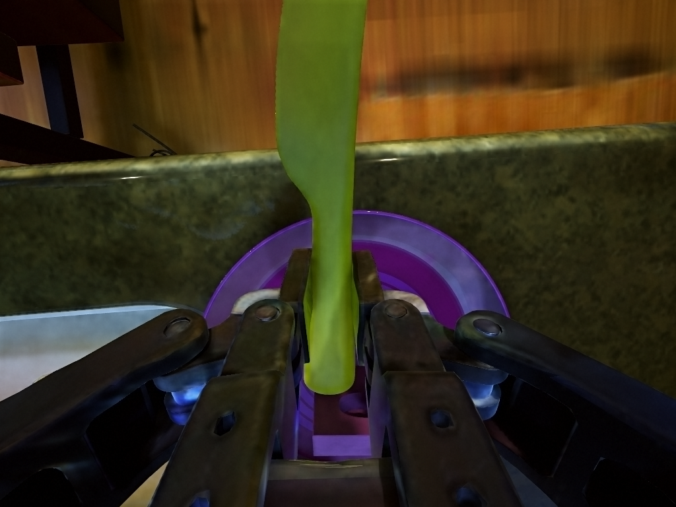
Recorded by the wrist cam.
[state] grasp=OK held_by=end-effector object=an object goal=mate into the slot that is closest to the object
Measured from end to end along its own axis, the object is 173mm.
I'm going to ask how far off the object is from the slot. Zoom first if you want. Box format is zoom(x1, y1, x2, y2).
zoom(200, 270, 400, 470)
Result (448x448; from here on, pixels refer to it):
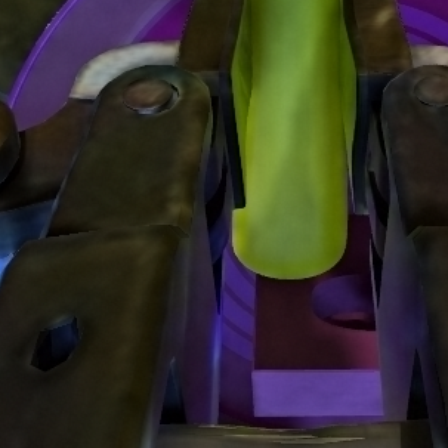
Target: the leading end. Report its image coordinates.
[289, 272]
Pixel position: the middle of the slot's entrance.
[371, 301]
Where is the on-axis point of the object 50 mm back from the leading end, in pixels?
[293, 88]
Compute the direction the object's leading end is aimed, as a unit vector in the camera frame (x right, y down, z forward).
[-0.03, 0.88, 0.48]
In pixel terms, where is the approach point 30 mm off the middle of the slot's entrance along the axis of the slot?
[387, 230]
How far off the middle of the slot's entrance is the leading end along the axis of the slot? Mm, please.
4.3 mm
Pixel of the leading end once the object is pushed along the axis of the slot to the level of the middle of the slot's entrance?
[288, 281]
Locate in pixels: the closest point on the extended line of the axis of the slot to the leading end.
[373, 292]
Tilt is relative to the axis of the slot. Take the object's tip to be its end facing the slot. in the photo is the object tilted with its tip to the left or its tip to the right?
right
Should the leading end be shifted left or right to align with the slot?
right
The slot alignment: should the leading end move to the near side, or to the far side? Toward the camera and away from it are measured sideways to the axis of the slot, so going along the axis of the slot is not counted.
near side
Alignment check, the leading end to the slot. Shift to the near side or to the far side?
near side
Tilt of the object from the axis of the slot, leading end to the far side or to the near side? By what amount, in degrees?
near side, 10°
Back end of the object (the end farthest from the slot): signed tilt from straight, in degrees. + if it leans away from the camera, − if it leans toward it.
10°
